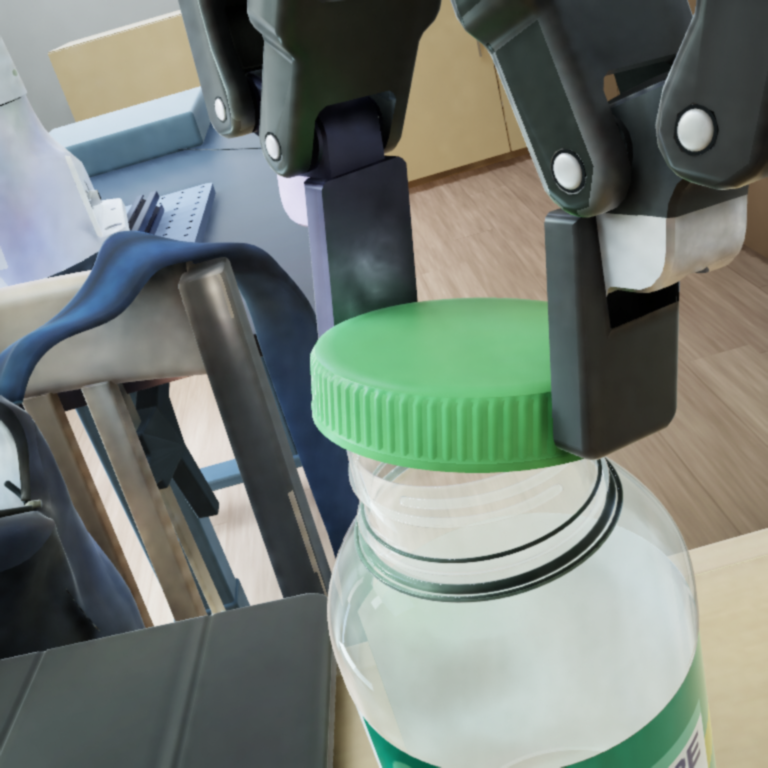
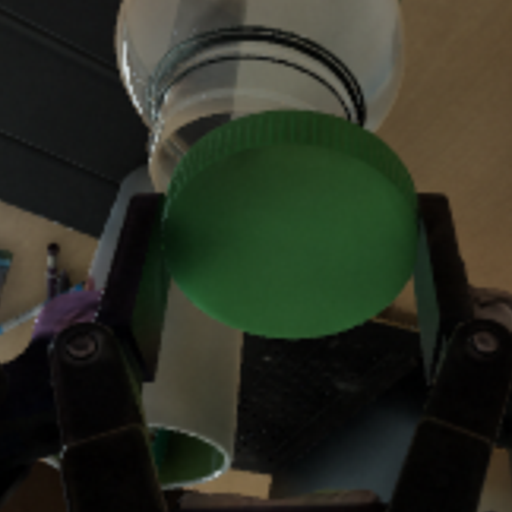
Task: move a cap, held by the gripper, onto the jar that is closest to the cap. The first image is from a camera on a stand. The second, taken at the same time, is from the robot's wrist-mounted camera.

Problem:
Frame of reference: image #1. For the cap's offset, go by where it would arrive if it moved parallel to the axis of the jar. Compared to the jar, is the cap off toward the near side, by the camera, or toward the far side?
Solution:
Toward the near side, 10.7 mm.
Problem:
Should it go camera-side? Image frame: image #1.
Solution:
No.
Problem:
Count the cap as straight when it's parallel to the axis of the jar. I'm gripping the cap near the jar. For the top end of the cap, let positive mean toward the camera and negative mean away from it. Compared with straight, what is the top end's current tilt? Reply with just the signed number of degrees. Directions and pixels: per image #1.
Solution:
-7
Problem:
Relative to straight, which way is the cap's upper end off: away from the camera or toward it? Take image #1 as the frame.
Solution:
Its upper end is off away from the camera.
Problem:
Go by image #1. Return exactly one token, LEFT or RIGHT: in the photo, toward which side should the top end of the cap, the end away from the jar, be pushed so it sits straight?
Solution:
LEFT
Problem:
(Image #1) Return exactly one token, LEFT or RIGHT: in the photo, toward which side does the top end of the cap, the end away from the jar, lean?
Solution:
RIGHT
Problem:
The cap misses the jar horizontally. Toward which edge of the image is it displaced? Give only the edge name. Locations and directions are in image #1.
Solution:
right
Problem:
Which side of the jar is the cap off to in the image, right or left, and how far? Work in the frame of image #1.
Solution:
Right, 3.2 mm
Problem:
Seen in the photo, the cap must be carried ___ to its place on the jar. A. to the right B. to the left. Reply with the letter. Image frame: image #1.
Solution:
B
